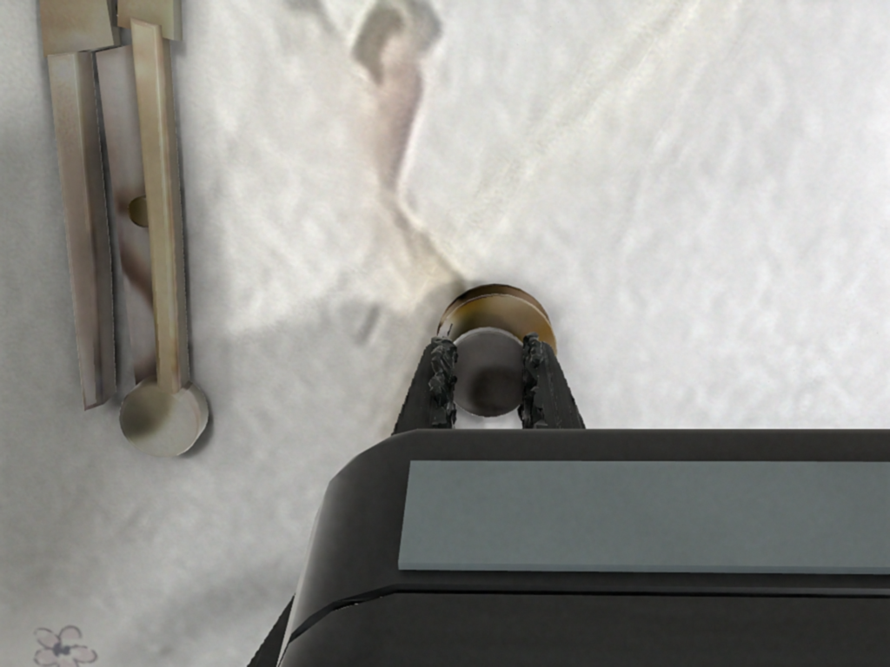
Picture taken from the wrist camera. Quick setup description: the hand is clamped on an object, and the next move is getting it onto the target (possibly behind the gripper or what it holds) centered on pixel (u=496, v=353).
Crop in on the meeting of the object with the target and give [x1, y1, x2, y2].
[340, 240, 620, 520]
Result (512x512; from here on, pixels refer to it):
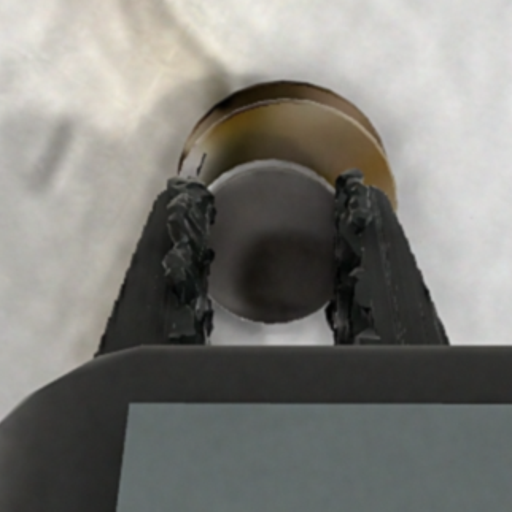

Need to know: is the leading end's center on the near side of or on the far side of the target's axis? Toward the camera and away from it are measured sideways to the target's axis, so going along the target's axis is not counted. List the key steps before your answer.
Leading end at (270, 236), target at (285, 208)
Gap along the axis ≈ 1.3 mm
Pushed straight on, it lands at (270, 231)
Its miss has a component of 22.4 px to the far side
Scale that way ≈ 8.79 px/mm
Offset = 22.4 / 8.79 = 2.5 mm
Answer: far side

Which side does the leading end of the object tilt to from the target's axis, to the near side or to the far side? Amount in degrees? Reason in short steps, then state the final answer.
If it were straight, the object would be seen about 21° from end-on
It's seen about 16° from end-on
Its back end leans 21 - 16 = 5° to the near side, so its leading end points to the far side
Answer: 5° to the far side
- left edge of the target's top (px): (174, 217)
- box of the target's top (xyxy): [175, 101, 397, 309]
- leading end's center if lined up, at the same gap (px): (286, 212)
